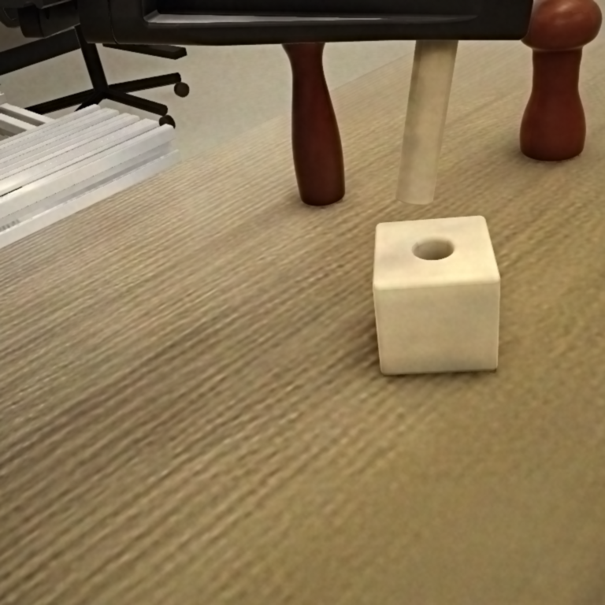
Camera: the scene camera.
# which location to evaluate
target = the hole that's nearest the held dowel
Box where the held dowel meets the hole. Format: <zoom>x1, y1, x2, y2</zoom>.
<zoom>300, 30, 560, 290</zoom>
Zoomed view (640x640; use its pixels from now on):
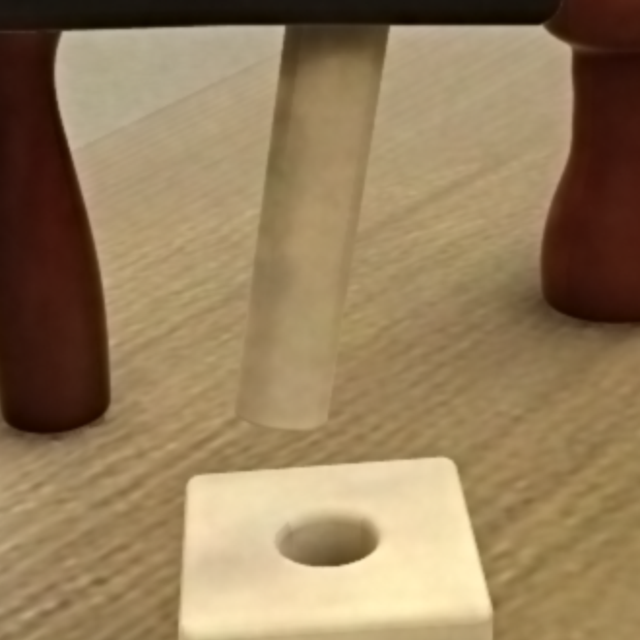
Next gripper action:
Swing the held dowel's top 11 degrees to the left and 10 degrees toward the viewer, pivoting on its bottom. Shift the held dowel 4 mm to the right. Then push it straight in.
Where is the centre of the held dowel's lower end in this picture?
(279, 417)
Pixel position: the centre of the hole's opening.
(327, 535)
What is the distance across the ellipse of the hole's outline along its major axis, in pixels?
104
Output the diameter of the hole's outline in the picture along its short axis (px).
53
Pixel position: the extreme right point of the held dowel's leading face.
(326, 422)
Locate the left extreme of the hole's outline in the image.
(274, 538)
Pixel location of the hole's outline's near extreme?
(328, 562)
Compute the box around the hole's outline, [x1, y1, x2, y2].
[275, 509, 379, 562]
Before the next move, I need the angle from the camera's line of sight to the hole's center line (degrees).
58
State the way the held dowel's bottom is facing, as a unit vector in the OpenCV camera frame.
[-0.07, 0.89, 0.46]
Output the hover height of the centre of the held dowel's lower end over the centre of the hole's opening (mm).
13
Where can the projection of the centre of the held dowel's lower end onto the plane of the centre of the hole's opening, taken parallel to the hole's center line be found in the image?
(285, 537)
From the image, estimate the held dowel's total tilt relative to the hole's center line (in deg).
14
